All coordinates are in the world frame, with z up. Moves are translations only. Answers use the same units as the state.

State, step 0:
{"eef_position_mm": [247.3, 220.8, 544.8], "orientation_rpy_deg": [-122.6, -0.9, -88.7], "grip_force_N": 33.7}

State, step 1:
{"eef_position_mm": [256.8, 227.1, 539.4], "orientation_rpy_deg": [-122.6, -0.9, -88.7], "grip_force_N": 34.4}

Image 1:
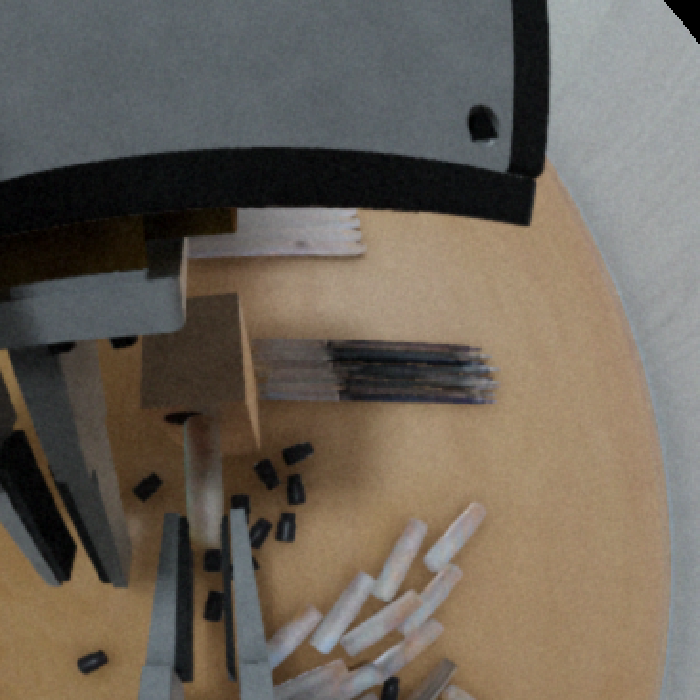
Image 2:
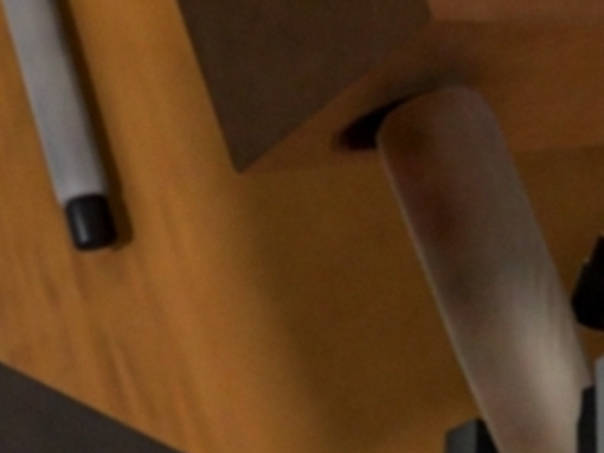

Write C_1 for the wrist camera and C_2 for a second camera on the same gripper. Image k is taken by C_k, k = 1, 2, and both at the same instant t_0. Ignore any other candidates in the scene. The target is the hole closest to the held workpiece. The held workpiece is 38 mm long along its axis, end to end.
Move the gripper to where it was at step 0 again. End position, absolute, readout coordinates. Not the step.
[247.3, 220.8, 544.8]
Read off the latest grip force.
34.4 N
